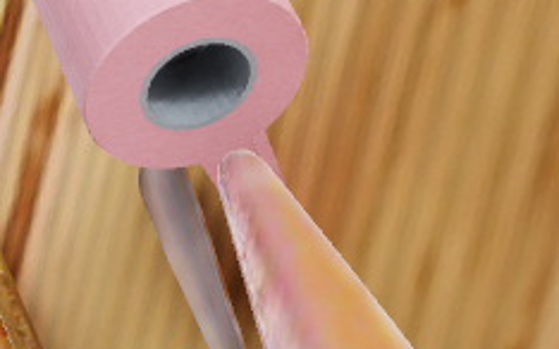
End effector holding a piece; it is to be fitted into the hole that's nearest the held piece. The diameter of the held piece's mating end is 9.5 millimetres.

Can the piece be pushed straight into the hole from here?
No. Tilt the piece's rear end 5° further from the camera, pivoting on its leading end. Then push it straight in.
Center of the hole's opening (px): (199, 85)
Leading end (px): (233, 159)
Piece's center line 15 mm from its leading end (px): (272, 235)
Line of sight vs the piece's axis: 47°
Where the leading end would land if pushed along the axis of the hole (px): (195, 83)
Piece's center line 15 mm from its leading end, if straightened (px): (274, 240)
